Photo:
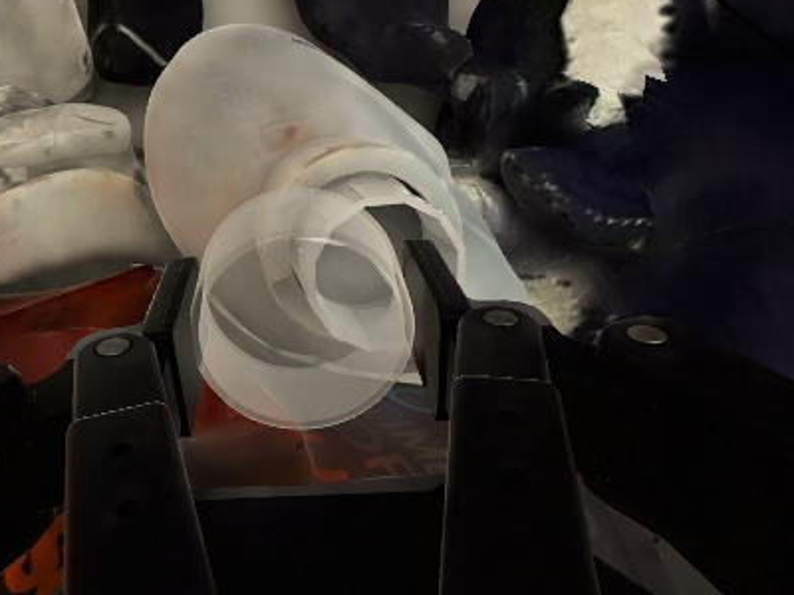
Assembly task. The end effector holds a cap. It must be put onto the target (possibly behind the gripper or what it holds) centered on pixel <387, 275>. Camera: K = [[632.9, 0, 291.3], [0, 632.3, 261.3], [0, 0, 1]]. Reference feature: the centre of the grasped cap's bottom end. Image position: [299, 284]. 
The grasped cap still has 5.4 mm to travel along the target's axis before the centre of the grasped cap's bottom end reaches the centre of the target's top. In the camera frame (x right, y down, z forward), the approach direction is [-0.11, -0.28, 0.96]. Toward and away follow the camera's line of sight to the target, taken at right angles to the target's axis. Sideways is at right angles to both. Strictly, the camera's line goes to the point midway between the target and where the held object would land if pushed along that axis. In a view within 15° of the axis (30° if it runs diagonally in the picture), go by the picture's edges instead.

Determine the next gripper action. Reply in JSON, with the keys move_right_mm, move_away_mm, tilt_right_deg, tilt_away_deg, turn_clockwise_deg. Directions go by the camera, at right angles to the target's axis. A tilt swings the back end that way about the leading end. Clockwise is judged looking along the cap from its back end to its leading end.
{"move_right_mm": 18.8, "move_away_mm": 11.6, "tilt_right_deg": 7, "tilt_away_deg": -2, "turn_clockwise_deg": 0}

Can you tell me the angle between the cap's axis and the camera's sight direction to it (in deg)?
24 deg

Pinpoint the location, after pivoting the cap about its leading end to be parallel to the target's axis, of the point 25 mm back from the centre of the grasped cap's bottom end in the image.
[314, 324]

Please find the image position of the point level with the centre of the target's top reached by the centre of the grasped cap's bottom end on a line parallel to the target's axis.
[297, 277]
